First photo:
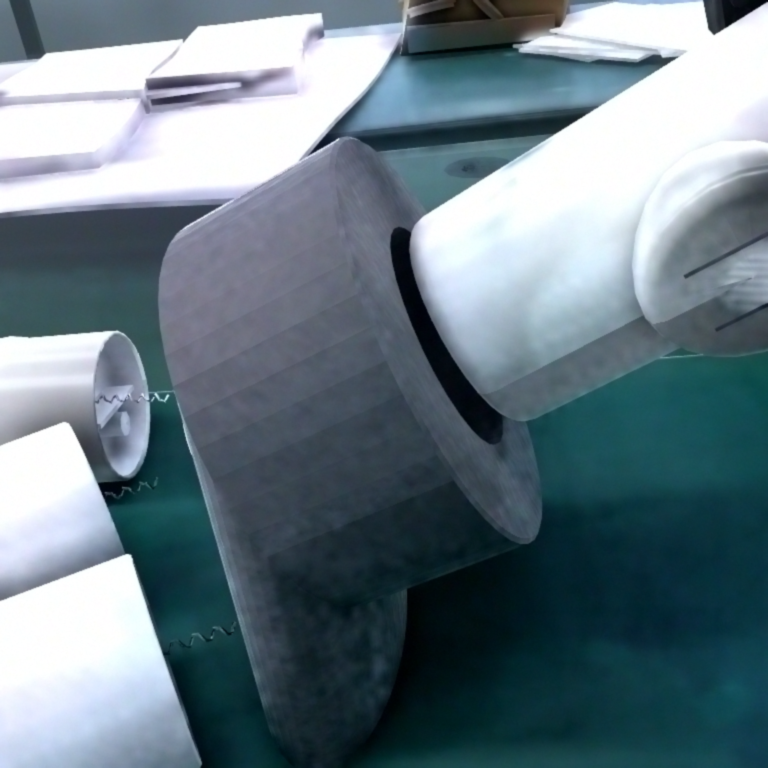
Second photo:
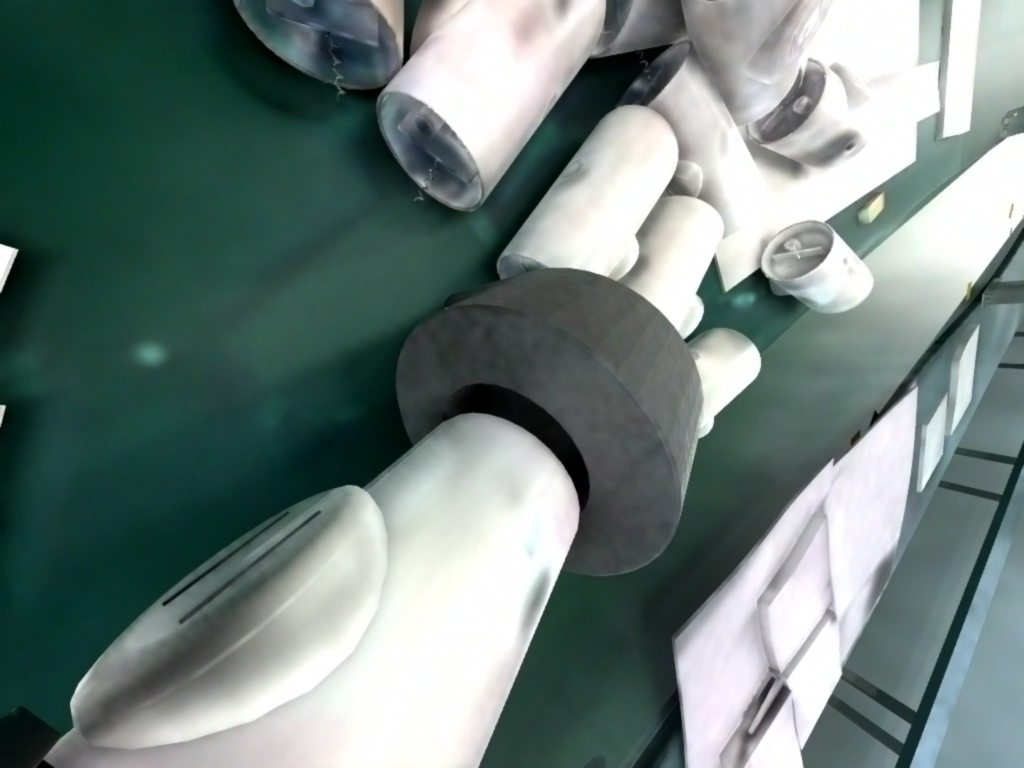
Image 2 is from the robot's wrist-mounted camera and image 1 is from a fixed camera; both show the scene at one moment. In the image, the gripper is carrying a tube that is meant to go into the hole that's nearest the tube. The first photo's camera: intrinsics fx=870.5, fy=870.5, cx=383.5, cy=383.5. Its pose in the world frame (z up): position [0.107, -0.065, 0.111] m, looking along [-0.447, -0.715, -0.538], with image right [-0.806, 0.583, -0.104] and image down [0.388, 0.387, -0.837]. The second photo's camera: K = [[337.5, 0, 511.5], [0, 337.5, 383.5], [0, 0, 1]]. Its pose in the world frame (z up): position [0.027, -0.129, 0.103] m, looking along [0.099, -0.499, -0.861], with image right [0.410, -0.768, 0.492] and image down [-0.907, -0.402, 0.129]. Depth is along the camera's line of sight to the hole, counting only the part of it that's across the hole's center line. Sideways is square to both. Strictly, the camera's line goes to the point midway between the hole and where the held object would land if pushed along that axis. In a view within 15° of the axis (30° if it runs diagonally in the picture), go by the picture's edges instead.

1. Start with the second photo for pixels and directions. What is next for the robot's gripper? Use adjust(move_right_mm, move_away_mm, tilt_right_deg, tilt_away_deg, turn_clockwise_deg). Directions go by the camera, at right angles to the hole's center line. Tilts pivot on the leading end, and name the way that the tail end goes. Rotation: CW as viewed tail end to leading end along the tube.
adjust(-2.6, -5.1, -2, 5, 0)
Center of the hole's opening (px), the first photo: [449, 334]
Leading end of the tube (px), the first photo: [466, 324]
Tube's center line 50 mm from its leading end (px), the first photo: [707, 191]
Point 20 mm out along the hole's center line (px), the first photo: [545, 289]
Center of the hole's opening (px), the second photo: [507, 459]
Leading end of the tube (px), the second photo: [502, 480]
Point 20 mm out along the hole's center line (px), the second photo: [459, 514]
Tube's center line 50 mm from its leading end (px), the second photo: [346, 688]
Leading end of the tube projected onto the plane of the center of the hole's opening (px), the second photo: [507, 474]
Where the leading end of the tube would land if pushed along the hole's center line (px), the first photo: [455, 330]
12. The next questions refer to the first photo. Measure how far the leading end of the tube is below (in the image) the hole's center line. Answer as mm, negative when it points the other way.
0
